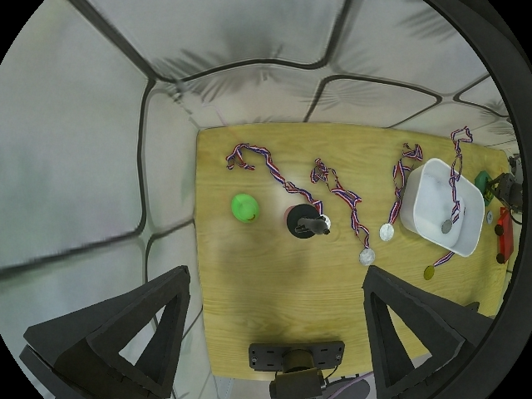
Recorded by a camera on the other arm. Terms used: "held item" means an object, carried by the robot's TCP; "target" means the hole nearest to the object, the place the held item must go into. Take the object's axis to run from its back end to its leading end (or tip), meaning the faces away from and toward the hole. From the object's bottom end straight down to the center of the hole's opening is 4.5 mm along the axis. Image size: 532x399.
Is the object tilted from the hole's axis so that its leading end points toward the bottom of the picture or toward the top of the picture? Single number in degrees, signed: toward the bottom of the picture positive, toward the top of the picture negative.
-4.8

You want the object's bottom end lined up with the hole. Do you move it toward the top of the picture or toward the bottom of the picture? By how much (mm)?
Hard to tell from this view: somewhere between 8.0 mm up and 4.0 mm down. A closer look or another angle would help.

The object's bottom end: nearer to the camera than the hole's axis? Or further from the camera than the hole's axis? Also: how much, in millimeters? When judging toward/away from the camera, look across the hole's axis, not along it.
Unclear from this view: somewhere between 15.0 mm nearer and 12.0 mm further. A closer look or another angle would help.

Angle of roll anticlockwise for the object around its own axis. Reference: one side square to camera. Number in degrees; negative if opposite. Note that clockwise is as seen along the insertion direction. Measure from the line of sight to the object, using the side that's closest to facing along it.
-23.8
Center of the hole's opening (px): (487, 188)
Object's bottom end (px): (487, 190)
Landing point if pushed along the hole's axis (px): (486, 190)
